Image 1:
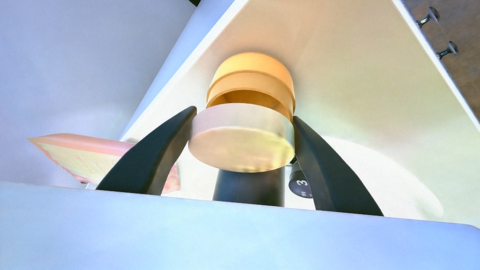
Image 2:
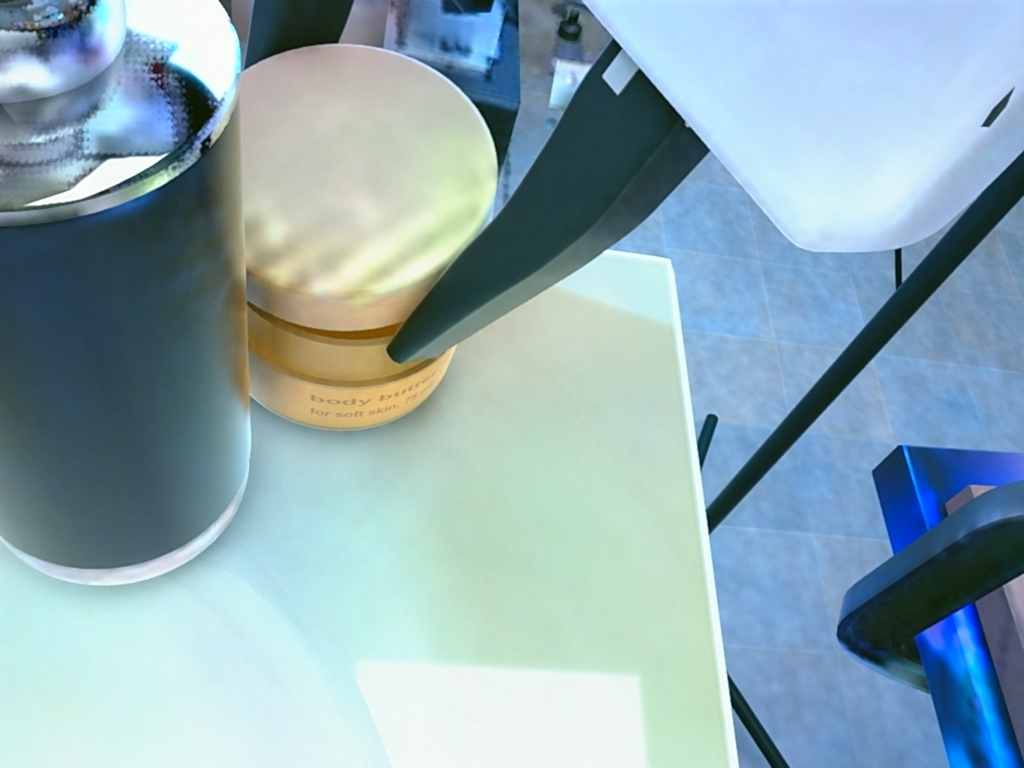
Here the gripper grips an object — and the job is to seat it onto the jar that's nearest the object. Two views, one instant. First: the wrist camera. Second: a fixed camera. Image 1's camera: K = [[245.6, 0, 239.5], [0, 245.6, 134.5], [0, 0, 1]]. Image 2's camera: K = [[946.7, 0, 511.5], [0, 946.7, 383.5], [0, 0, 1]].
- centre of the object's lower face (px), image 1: (242, 132)
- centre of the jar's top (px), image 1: (248, 121)
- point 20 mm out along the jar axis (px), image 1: (245, 142)
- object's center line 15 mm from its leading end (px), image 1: (240, 151)
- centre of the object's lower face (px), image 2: (347, 203)
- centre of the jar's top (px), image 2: (348, 242)
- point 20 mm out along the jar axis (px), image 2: (354, 187)
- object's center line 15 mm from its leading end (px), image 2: (344, 165)
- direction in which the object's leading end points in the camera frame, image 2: [-0.11, 0.41, 0.90]
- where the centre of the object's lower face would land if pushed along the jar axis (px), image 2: (344, 234)
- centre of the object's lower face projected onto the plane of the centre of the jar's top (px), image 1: (244, 120)
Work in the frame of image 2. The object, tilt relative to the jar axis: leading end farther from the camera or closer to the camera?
farther
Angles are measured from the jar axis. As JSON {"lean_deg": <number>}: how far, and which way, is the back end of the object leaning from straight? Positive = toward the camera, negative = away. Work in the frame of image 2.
{"lean_deg": 9}
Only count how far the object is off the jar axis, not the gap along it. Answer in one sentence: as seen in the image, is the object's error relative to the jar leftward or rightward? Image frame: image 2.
Its error is leftward.
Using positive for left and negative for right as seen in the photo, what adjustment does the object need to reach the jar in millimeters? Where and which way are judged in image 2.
-1.2 mm
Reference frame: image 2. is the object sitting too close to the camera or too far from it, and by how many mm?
too far from the camera, 2.7 mm
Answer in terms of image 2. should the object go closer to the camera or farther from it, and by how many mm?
closer to the camera, 2.7 mm
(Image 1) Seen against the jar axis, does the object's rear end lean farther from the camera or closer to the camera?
farther
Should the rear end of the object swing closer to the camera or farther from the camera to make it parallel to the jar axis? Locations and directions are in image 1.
closer
